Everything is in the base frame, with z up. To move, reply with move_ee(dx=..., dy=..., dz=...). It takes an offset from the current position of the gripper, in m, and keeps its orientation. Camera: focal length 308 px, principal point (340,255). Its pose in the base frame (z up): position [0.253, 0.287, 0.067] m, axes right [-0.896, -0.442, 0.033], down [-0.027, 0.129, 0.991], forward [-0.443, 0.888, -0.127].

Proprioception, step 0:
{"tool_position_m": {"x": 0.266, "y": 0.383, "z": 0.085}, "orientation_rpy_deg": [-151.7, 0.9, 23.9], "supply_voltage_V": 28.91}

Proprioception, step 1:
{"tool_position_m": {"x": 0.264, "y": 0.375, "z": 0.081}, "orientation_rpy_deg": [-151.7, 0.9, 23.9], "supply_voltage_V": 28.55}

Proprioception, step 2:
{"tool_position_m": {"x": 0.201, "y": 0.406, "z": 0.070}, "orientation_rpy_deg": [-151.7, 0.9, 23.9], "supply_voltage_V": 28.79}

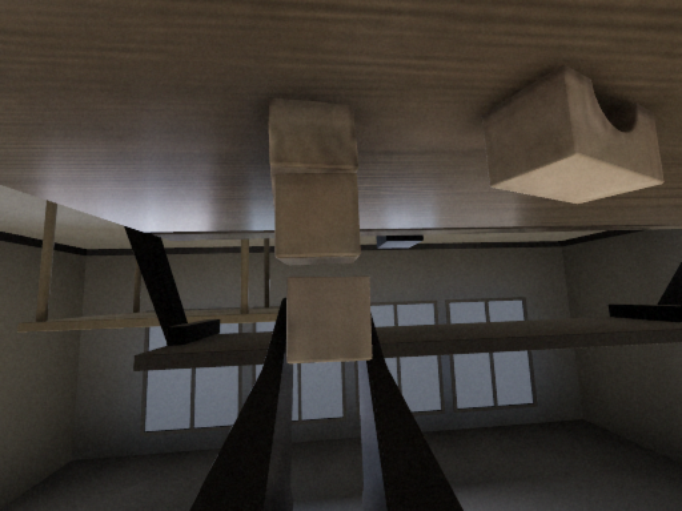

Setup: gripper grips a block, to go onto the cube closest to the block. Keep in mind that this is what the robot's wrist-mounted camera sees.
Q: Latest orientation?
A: [-151.7, 0.9, 23.9]
